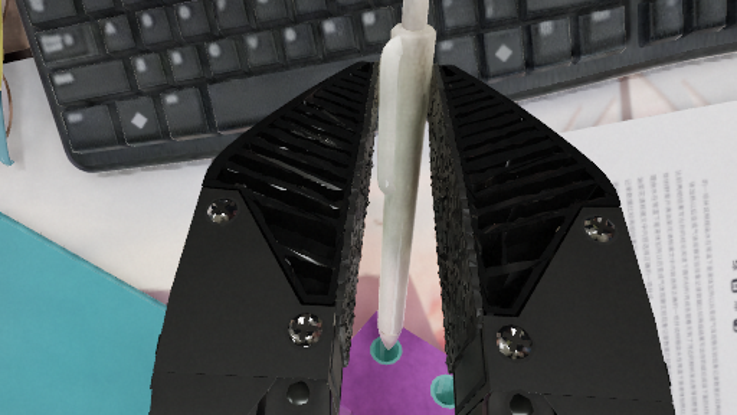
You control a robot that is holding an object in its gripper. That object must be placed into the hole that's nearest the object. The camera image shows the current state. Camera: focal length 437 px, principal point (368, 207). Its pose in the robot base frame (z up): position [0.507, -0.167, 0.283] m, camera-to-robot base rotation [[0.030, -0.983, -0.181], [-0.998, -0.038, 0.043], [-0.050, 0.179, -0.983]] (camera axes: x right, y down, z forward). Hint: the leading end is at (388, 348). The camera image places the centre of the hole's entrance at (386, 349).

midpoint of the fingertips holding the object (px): (404, 74)
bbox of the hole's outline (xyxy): [373, 338, 399, 361]
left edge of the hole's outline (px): (373, 348)
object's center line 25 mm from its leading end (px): (391, 313)
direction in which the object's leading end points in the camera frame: [-0.01, 0.75, 0.66]
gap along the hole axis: 8.4 mm
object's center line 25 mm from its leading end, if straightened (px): (390, 314)
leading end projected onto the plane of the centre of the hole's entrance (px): (387, 358)
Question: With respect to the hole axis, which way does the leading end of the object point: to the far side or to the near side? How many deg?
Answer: 1° to the near side
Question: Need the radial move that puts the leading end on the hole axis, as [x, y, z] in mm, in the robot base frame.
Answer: [2.2, 0.9, -3.5]
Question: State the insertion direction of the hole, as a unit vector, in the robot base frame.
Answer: [-0.85, 0.00, -0.52]
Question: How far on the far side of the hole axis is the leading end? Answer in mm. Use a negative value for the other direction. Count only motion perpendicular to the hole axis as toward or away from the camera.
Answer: -4.1
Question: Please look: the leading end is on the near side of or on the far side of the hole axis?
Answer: near side
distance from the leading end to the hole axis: 4.2 mm
